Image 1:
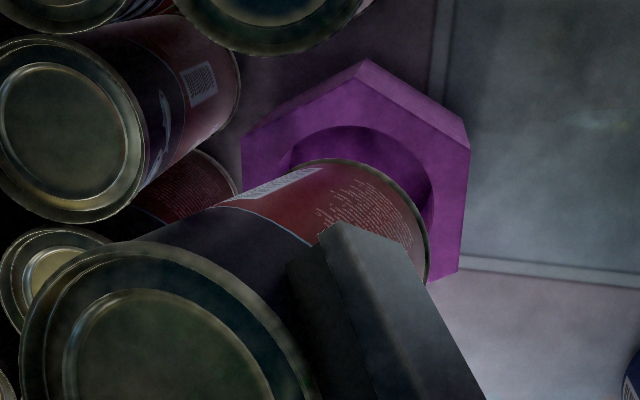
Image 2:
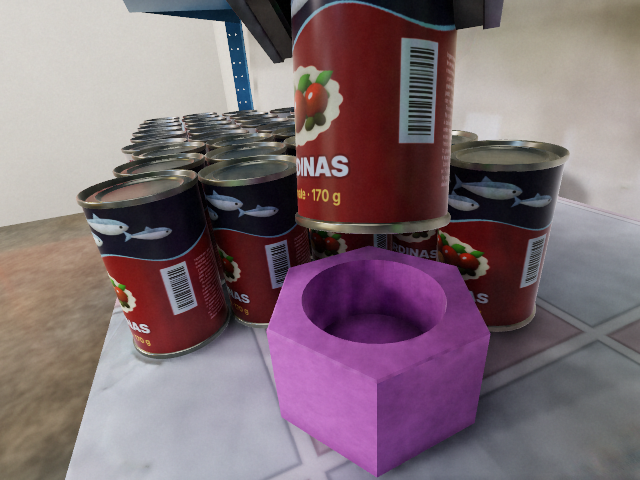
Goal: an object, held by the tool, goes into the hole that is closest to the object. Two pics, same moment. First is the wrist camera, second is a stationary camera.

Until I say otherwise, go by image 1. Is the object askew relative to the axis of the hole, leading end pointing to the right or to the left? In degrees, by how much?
Right, 12.7°
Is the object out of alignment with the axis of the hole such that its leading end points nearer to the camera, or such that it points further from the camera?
Further
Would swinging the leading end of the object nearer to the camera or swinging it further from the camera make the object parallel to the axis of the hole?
Nearer
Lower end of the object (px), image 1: (337, 249)
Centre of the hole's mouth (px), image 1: (350, 206)
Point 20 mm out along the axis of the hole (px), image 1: (342, 230)
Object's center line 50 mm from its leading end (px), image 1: (263, 318)
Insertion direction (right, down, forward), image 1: [0.16, -0.36, 0.92]
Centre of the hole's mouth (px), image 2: (371, 294)
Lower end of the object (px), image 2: (370, 219)
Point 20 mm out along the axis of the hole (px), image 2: (371, 250)
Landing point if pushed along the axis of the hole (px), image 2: (371, 294)
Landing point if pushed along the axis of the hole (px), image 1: (350, 207)
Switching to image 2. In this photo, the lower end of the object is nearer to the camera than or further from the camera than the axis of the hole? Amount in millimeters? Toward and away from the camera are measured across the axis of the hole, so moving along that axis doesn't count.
Nearer, 0.3 mm
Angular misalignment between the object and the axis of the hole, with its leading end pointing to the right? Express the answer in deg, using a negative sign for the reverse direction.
-1.1
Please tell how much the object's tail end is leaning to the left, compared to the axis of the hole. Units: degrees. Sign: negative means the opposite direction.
-1.1
